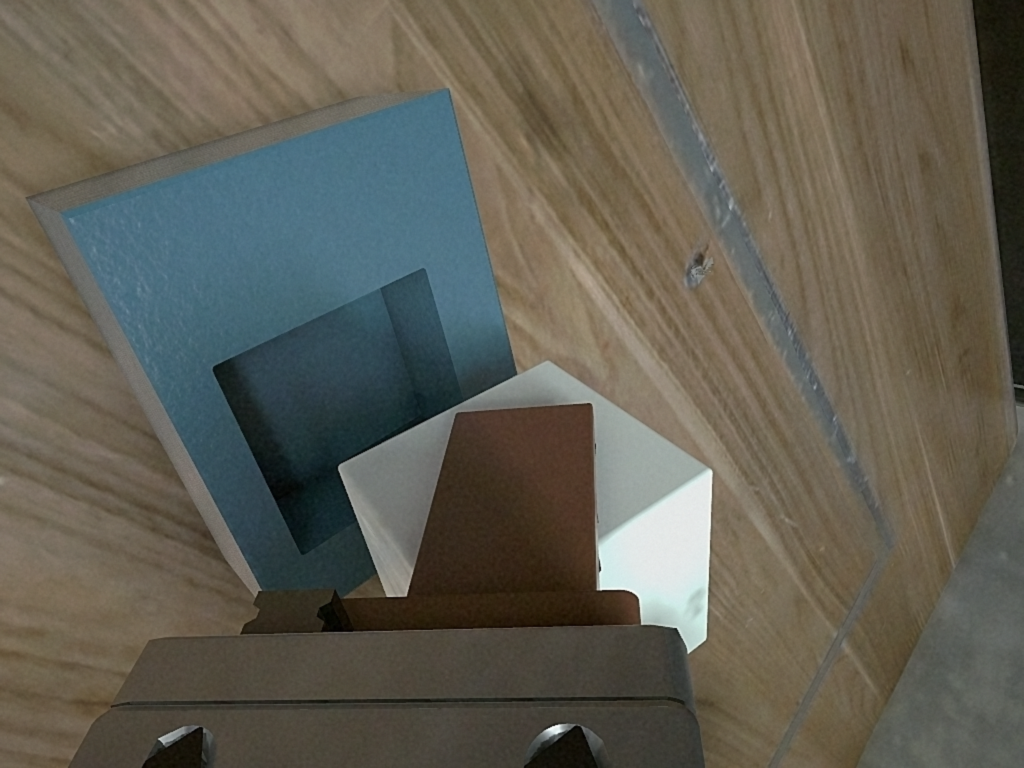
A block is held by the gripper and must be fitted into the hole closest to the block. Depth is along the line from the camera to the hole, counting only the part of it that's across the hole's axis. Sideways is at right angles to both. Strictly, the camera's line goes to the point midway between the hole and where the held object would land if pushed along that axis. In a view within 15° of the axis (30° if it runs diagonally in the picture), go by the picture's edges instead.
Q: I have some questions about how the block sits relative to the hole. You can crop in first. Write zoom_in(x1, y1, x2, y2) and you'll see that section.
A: zoom_in(70, 158, 680, 768)
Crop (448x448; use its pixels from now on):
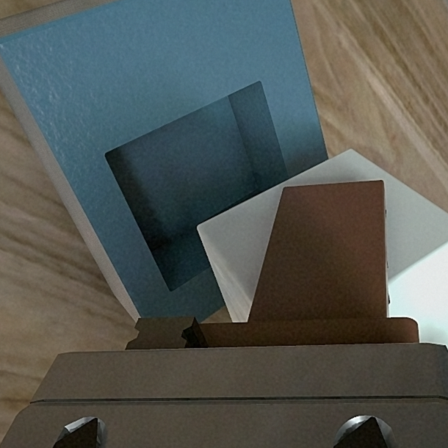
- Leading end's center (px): x=293, y=245
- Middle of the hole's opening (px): x=215, y=185
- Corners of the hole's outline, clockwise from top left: x=103, y=153, x=260, y=79, x=298, y=209, x=170, y=292
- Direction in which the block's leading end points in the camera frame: [-0.55, -0.42, 0.72]
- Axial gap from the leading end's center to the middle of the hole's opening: 29.8 mm
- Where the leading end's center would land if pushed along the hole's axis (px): x=245, y=216
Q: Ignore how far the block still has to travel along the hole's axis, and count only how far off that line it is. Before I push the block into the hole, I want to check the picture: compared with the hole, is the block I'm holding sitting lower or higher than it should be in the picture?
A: lower
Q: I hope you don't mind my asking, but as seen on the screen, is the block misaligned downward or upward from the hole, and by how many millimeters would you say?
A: Downward, 3.8 mm
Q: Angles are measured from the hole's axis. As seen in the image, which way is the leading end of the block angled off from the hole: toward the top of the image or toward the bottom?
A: top
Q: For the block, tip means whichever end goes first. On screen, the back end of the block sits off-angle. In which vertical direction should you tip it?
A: Up
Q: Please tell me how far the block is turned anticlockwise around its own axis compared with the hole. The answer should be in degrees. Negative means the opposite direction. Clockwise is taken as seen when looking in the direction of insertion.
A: 0
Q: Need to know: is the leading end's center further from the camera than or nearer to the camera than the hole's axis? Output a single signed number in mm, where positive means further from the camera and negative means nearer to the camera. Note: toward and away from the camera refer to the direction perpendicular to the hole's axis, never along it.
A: 18.0
